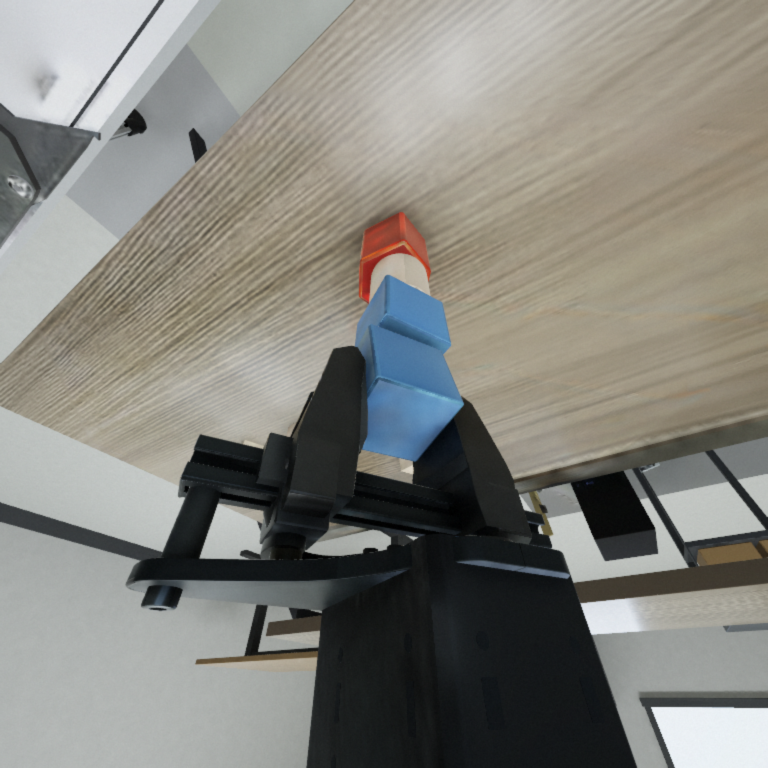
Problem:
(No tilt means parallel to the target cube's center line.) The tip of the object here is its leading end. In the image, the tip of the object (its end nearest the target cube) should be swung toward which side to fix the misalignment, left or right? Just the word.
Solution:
right
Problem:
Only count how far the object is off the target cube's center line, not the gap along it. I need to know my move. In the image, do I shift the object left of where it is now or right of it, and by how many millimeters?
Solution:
Right of it, 5 mm
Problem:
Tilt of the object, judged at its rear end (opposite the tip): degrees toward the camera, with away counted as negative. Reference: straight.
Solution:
4.9°
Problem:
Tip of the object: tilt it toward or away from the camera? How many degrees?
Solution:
Toward, 4.9°
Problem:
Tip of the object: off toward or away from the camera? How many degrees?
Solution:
Away, 4.9°
